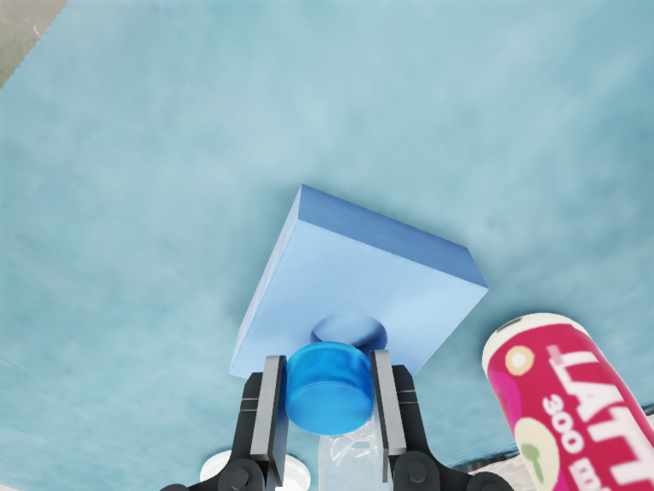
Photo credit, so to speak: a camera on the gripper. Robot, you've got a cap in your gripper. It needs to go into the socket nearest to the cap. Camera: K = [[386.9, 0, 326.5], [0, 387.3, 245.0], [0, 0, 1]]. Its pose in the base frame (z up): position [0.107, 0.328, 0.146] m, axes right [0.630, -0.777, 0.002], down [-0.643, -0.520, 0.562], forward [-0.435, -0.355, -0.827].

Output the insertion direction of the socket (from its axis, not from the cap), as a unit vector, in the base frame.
[0.00, 0.00, -1.00]

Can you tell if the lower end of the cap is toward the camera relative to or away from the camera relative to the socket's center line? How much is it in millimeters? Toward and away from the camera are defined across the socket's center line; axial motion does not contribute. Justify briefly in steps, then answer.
Leading end at (328, 370), socket at (348, 340)
Gap along the axis ≈ 20.8 mm
Pushed straight in, it lands at (328, 329)
Its miss has a component of 11.4 px toward the camera
Scale that way ≈ 1.62 px/mm
Offset = 11.4 / 1.62 = 7.0 mm
So: toward, 7.0 mm

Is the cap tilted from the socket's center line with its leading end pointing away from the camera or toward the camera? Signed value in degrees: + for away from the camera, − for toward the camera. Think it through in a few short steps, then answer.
Leading end at (328, 370)
10 mm back along its center line: (329, 392)
If it were straight, that would be at (328, 393)
The difference has a component of 0.4 px toward the camera
At about 1.71 px/mm, that's 0.4 / 1.71 = 0.2 mm
Its back end leans asin(0.2 / 10) = 1° that way, so its leading end points away from the camera
So: +1

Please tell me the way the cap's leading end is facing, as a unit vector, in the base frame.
[-0.02, -0.01, -1.00]

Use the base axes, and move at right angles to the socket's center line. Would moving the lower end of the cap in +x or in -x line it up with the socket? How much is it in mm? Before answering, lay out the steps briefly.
Move right ≈ 8.5 mm, along [0.66, -0.75, 0.00]
Move away from the camera ≈ 7.0 mm, along [-0.75, -0.66, 0.00]
x: 8.5 × 0.66 + 7.0 × -0.75 = 0.4 mm
So: +x, 0.4 mm

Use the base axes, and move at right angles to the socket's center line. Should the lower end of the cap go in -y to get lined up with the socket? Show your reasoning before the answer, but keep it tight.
Move right ≈ 8.5 mm, along [0.66, -0.75, 0.00]
Move away from the camera ≈ 7.0 mm, along [-0.75, -0.66, 0.00]
y: 8.5 × -0.75 + 7.0 × -0.66 = -11.0 mm
So: yes
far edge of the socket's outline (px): (349, 365)
